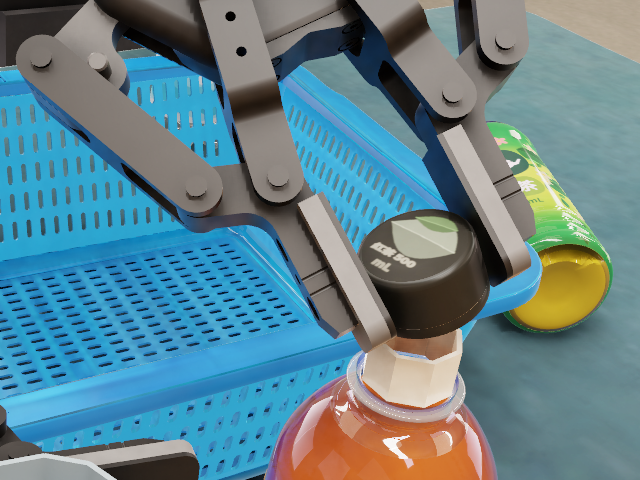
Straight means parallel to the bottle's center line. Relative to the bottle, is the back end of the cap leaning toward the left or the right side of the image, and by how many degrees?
Toward the left side, 22 degrees

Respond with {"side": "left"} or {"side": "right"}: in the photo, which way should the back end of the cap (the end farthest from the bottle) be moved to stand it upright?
{"side": "right"}

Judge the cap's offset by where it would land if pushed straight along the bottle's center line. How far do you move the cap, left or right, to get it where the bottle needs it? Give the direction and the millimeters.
0.7 mm left

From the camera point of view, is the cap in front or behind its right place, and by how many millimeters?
In front, 2.1 mm

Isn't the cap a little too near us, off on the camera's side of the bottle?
Yes

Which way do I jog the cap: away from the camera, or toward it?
away

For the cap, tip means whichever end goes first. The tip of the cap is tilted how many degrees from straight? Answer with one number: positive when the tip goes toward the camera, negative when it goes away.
-12°

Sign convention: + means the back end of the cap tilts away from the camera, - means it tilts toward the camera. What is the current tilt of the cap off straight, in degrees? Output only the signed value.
-12

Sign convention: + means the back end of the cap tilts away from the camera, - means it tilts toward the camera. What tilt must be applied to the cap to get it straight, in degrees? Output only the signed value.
+12
